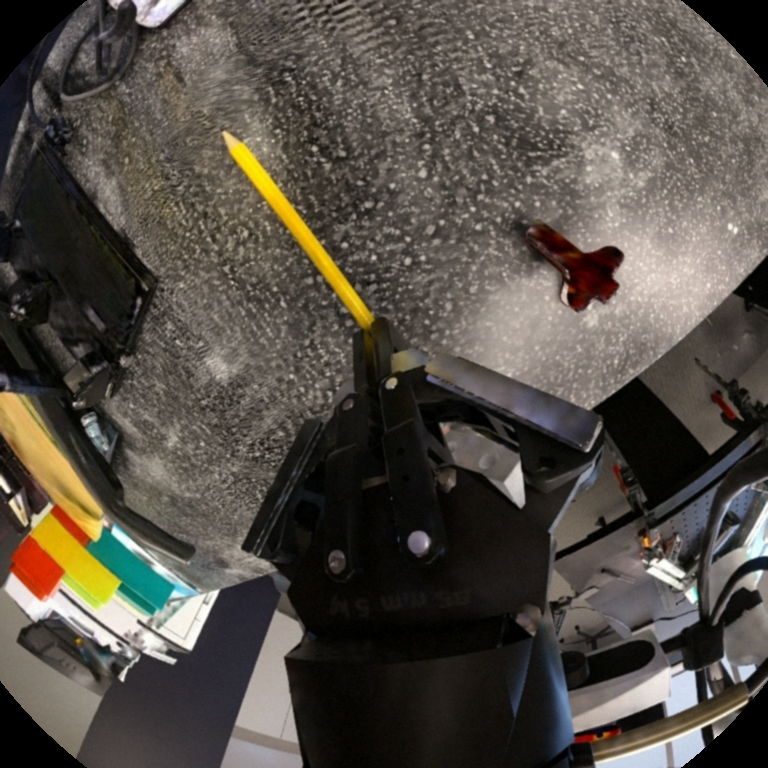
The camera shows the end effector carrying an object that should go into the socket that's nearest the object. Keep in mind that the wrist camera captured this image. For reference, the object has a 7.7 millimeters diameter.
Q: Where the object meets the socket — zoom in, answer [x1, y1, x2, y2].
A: [410, 380, 510, 480]
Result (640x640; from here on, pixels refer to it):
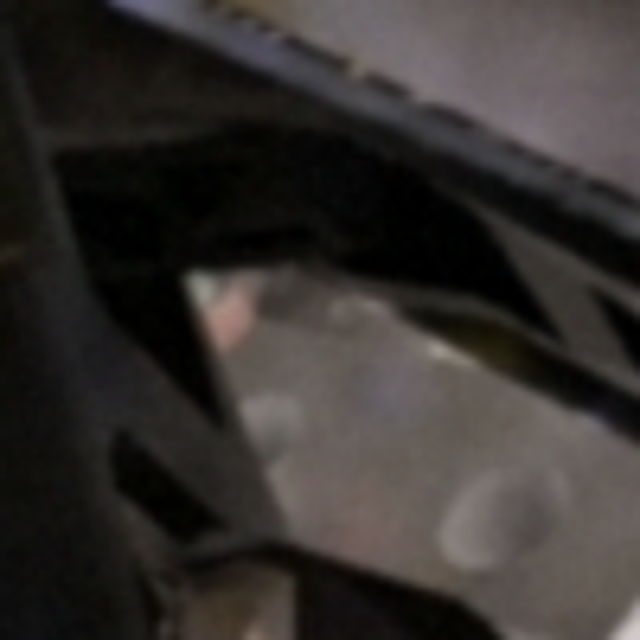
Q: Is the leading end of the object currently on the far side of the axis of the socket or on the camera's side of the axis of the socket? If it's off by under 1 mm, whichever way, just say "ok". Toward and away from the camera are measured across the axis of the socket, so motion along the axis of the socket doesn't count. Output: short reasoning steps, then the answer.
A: Leading end at (222, 324), socket at (246, 439)
Gap along the axis ≈ 13.8 mm
Pushed straight in, it lands at (294, 427)
Its miss has a component of 18.0 px towards the camera
Scale that way ≈ 5.99 px/mm
Offset = 18.0 / 5.99 = 3.0 mm
=> camera's side
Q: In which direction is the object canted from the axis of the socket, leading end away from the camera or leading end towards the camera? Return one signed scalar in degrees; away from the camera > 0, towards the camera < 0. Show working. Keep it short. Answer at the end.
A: If it were straight, the object would be seen about 59° from end-on
It's seen about 50° from end-on
Its tail end leans 59 - 50 = 9° towards the camera, so its leading end points away from the camera
=> 9
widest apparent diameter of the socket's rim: 124 px
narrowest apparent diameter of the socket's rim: 69 px
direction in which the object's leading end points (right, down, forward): [0.54, 0.70, 0.47]
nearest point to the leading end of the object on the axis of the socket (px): (173, 338)
